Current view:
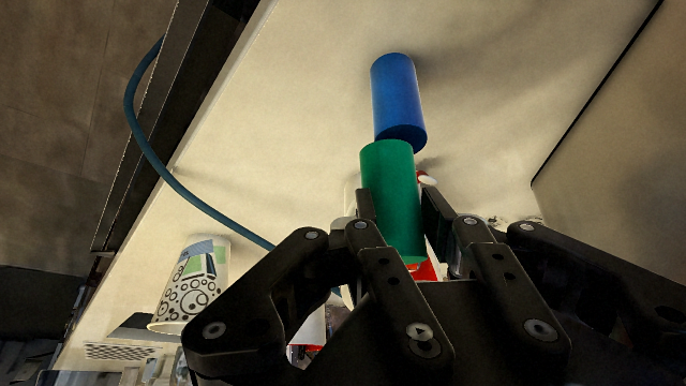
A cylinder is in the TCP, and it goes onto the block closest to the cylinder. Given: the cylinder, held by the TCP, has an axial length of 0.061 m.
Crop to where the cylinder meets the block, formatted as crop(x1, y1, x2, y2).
crop(290, 110, 490, 310)
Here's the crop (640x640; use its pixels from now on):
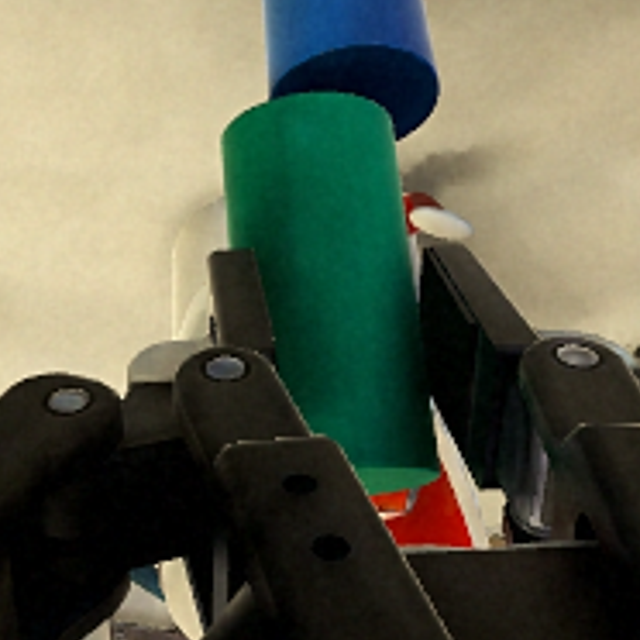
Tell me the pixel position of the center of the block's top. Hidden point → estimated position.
(353, 103)
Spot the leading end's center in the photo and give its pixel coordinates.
(305, 133)
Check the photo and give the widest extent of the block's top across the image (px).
172 px
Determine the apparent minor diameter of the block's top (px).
109 px
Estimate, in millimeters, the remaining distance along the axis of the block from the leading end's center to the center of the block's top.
6 mm
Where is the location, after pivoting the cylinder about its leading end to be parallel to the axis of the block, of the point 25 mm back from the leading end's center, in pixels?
(316, 255)
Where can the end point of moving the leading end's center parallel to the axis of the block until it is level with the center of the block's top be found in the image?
(303, 108)
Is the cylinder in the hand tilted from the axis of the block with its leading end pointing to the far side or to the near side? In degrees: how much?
Near side, 11°
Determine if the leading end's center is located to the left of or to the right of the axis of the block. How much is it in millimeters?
Left, 9 mm
